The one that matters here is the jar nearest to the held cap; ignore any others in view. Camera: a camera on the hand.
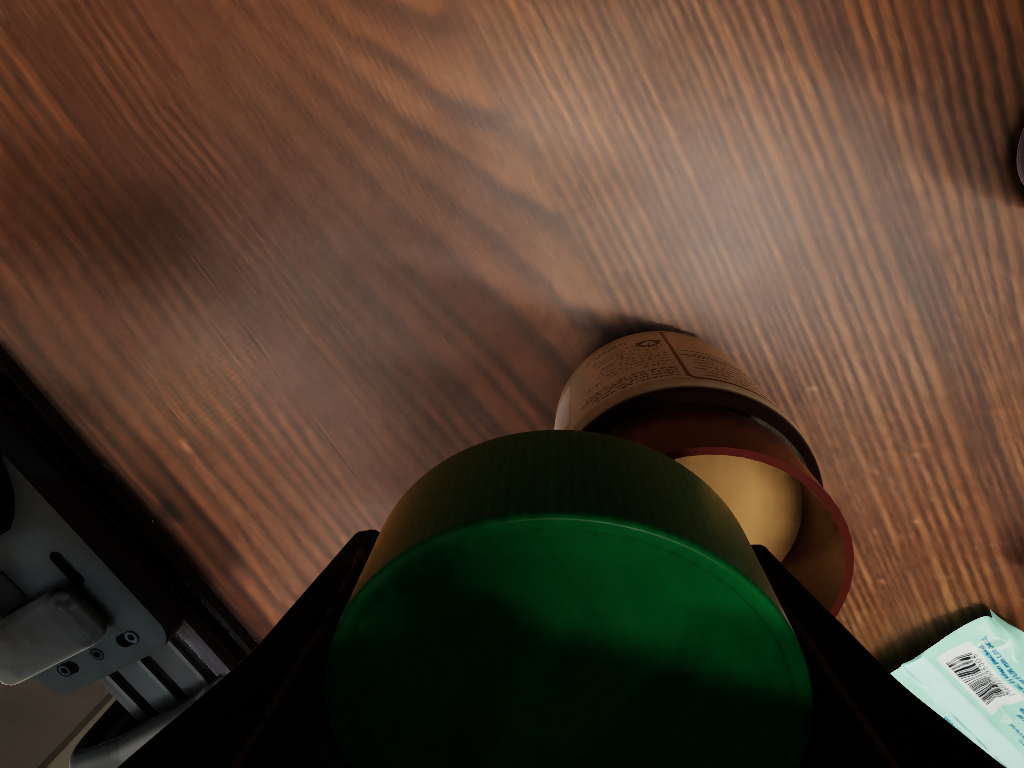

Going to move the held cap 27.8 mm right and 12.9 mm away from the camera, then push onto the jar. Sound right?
Yes. It's already straight, so go ahead.
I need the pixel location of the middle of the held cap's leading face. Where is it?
(559, 603)
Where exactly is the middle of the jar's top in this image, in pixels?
(702, 573)
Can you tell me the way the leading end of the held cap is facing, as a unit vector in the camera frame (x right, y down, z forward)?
[0.07, -0.34, 0.94]
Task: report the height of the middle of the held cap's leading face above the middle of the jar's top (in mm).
19.9
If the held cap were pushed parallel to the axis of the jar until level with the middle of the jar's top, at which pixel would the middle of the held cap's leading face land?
(561, 536)
